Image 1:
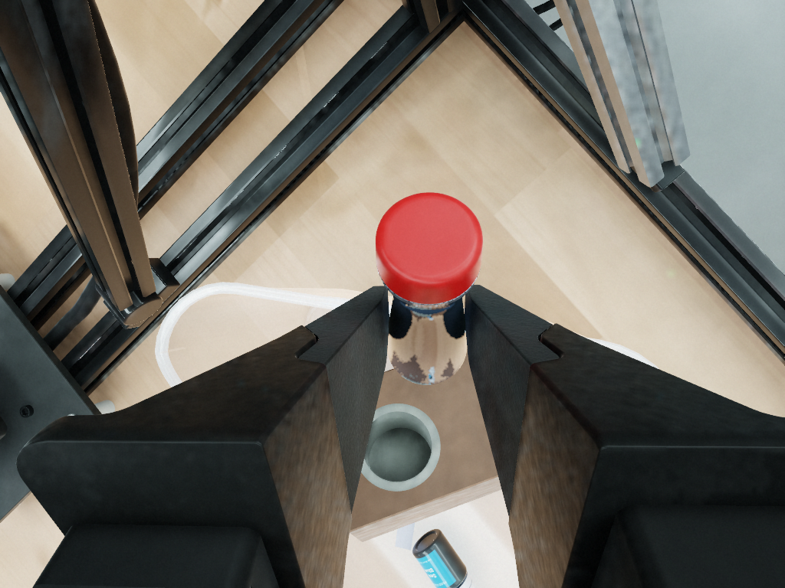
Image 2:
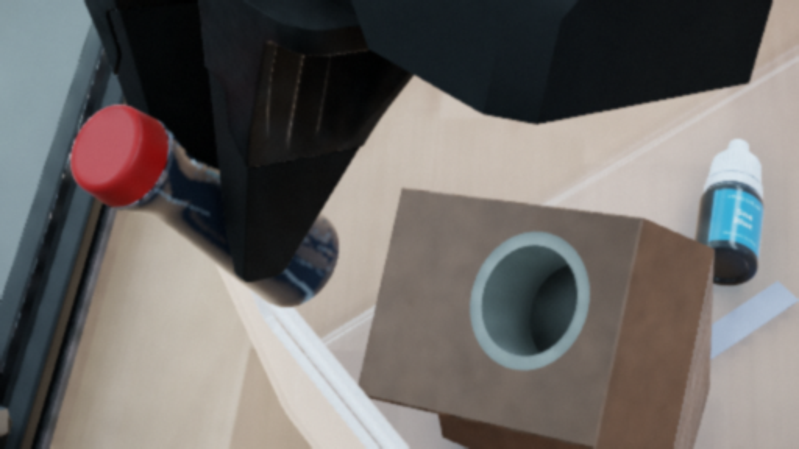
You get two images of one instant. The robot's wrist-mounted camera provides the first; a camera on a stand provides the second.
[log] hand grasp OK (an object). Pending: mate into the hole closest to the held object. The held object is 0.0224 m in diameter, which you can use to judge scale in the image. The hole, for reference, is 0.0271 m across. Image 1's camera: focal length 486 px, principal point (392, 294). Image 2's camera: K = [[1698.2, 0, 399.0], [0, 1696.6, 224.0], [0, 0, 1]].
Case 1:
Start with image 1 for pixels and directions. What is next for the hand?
Swing the object's tail end 9.0° farther from the camera, pivoting on its leading end. Move the object 1.41 cm left and 0.82 cm closer to the camera. Then push it straight in.
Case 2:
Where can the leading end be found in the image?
(426, 346)
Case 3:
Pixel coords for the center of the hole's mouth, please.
(397, 445)
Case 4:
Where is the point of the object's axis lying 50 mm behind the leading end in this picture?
(428, 268)
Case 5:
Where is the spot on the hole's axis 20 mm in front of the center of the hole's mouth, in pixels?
(393, 430)
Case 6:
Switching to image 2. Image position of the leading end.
(297, 259)
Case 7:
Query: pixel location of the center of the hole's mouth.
(528, 300)
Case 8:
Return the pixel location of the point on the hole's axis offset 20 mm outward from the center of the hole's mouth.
(482, 285)
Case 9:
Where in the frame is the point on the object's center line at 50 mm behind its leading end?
(148, 172)
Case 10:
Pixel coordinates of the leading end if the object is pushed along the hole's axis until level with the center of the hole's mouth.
(472, 312)
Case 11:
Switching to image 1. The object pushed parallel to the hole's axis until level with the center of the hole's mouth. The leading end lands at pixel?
(429, 419)
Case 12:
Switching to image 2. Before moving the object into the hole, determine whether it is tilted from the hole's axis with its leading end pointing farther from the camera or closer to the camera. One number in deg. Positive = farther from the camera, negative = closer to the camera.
0.9
